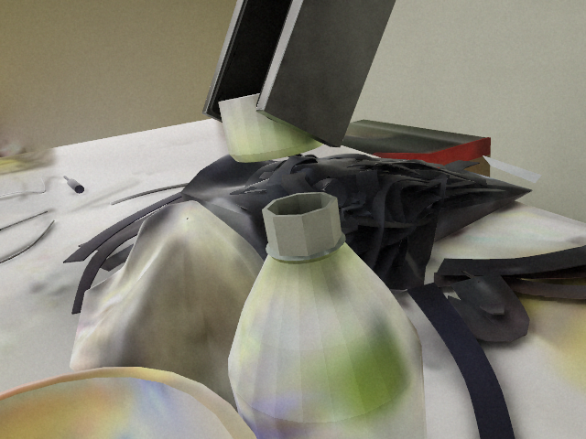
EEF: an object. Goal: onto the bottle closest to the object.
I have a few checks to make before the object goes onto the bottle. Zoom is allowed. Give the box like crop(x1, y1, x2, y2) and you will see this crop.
crop(160, 40, 360, 240)
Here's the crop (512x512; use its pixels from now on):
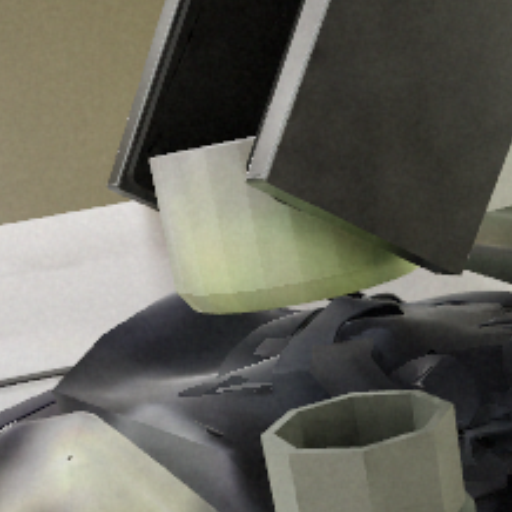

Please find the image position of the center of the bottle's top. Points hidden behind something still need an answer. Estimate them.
(356, 419)

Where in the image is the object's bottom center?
(306, 283)

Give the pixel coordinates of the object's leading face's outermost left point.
(185, 307)

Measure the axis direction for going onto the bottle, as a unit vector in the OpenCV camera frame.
[0.15, 0.93, 0.35]

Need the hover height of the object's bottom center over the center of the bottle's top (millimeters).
18 mm

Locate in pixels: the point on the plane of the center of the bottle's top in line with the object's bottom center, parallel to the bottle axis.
(331, 431)

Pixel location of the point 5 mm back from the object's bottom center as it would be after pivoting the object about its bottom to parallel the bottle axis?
(299, 238)

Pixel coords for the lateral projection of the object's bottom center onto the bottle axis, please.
(334, 274)

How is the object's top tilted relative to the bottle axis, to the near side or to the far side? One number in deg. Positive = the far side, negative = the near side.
+1.8

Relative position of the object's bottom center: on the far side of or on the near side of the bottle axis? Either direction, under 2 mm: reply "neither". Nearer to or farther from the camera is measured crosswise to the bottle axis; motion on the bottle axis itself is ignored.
near side

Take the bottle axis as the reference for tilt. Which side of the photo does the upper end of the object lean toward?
The left.

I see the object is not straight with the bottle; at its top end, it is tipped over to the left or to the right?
It is tipped to the left.

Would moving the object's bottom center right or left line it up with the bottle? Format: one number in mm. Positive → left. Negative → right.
-3

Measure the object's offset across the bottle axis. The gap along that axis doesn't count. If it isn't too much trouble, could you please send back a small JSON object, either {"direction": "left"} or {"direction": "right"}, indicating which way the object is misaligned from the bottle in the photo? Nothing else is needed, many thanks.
{"direction": "left"}
